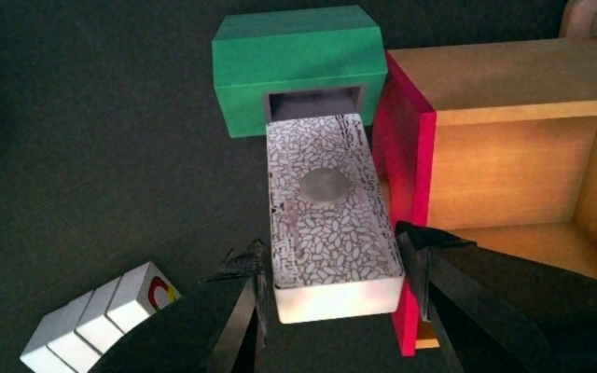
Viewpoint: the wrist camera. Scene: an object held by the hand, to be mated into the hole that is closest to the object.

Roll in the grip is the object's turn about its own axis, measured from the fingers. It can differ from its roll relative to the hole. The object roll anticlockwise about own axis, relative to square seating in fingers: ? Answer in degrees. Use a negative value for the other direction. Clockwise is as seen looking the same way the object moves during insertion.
-1
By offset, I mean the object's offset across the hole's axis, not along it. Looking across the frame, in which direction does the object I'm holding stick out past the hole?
To the left.
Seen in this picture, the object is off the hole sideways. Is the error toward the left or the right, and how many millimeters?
Toward the left, 1.7 mm
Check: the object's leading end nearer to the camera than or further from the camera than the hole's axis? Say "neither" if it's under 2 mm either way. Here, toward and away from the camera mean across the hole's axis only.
Nearer
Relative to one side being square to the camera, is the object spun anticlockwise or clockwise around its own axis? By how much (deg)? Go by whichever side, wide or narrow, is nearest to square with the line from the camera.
5° clockwise
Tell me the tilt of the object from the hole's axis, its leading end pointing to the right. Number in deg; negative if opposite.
-2
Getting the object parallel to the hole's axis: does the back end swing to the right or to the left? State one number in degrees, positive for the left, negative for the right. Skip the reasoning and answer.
2
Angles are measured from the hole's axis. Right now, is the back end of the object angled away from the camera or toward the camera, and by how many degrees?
Toward the camera, 21 degrees
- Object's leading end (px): [313, 137]
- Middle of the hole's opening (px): [314, 104]
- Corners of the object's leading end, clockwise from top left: [265, 121], [359, 112], [357, 152], [271, 161]
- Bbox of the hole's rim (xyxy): [268, 86, 360, 121]
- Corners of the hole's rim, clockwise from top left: [268, 94], [360, 86], [354, 113], [271, 121]
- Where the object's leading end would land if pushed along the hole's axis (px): [309, 100]
